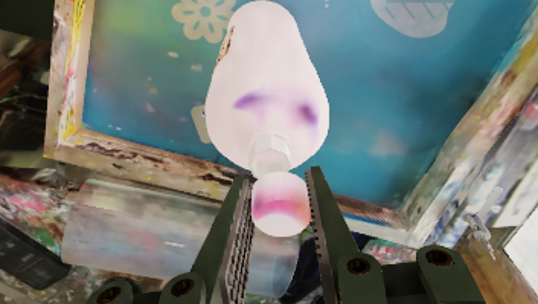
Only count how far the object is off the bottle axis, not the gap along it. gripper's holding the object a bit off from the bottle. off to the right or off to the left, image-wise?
to the right
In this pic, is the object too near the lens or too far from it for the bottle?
Too far
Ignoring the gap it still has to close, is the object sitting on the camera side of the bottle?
No
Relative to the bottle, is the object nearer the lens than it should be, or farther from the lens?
Farther
